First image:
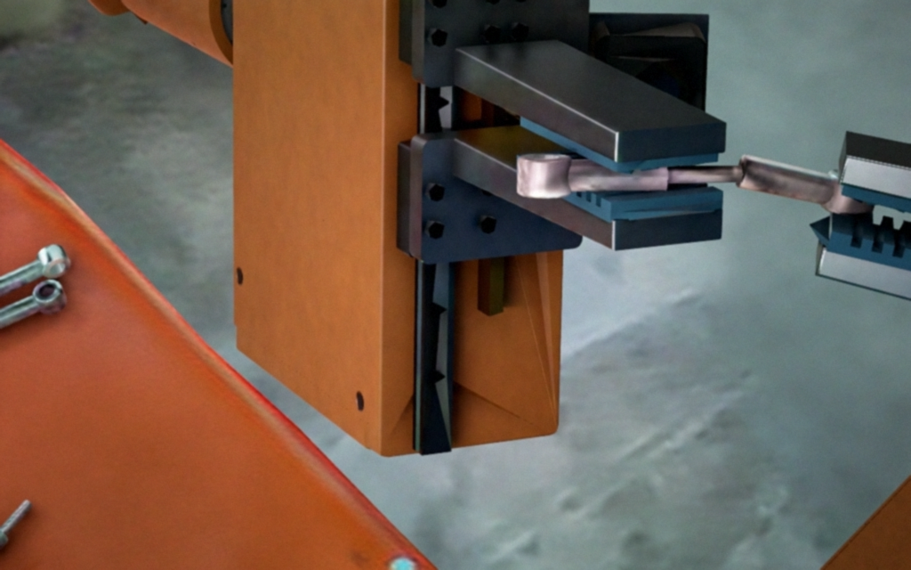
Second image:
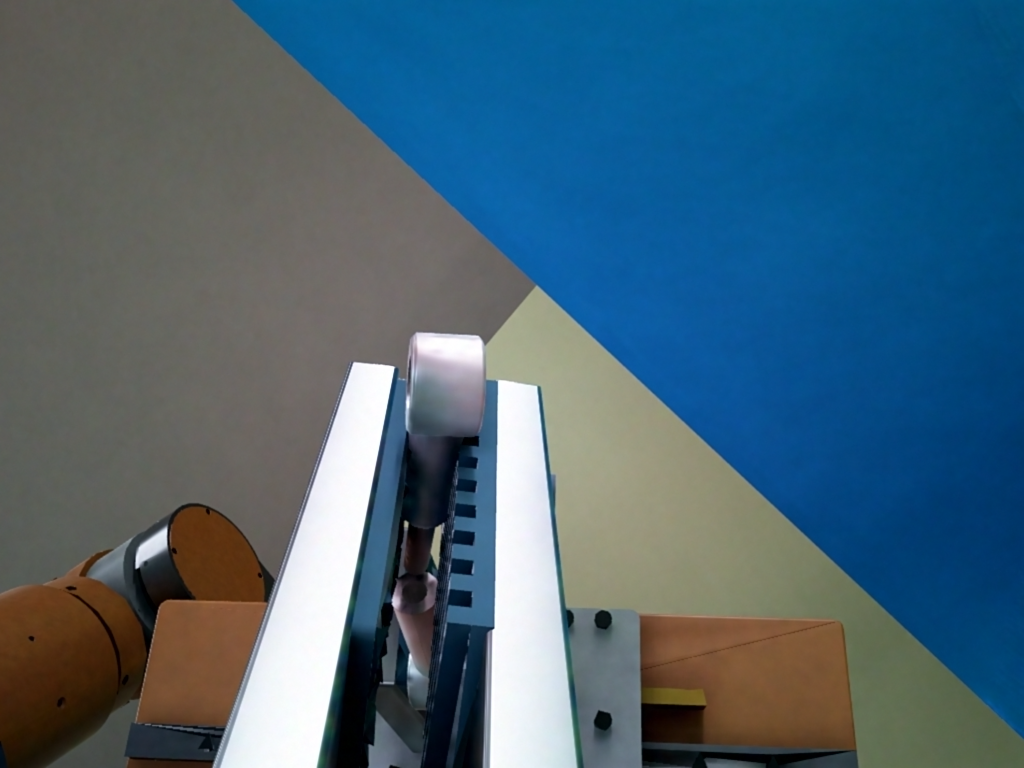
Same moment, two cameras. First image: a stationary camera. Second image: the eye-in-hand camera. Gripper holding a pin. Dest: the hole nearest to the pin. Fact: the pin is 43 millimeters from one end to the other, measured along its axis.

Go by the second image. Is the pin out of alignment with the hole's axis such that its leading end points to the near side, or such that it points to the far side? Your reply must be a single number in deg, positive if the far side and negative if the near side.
4
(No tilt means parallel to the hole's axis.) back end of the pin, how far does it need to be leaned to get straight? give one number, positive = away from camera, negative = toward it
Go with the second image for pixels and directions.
+4°
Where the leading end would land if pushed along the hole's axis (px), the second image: [416, 567]
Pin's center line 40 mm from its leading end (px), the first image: [533, 175]
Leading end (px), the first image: [742, 173]
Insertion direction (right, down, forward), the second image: [0.04, 0.64, 0.76]
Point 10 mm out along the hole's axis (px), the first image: [691, 161]
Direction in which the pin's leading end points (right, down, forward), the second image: [-0.15, 0.62, 0.77]
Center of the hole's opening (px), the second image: [414, 592]
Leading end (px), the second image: [415, 565]
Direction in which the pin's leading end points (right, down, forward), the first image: [1.00, -0.01, 0.08]
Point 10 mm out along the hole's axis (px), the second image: [404, 552]
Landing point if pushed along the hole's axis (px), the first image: [745, 174]
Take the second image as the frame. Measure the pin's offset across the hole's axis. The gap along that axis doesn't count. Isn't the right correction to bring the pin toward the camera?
Yes
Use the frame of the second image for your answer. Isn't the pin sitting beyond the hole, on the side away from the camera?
Yes
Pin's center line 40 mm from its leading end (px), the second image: [446, 371]
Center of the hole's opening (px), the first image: [741, 170]
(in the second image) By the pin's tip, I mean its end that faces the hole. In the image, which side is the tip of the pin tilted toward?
Left
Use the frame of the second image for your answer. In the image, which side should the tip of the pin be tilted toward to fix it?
Right
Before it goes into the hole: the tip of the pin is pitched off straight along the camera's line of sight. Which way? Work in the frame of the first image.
Toward the lens
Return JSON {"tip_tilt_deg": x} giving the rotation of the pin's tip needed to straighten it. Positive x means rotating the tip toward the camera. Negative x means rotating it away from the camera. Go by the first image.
{"tip_tilt_deg": -3}
